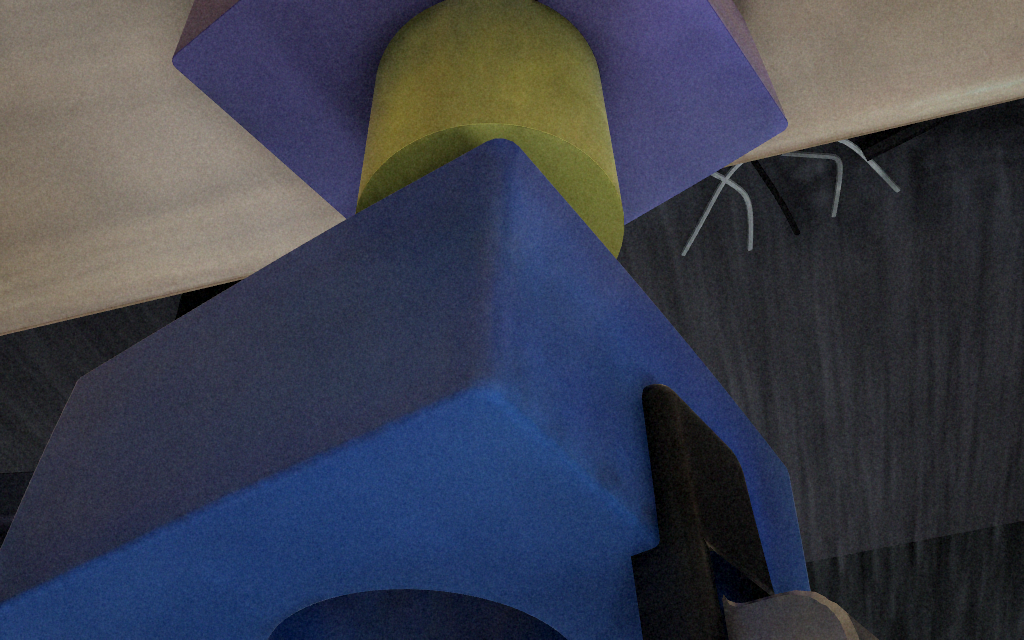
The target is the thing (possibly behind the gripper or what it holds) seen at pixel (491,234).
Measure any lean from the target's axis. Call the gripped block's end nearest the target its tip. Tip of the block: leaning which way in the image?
Right
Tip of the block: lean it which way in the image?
Left
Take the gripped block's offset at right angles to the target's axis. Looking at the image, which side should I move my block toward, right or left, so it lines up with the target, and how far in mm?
Right, 7.2 mm
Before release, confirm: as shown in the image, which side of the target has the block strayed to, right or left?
Left
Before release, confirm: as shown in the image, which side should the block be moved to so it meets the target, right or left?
Right
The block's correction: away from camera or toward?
Toward the camera.
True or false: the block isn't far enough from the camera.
False
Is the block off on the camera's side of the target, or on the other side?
the other side
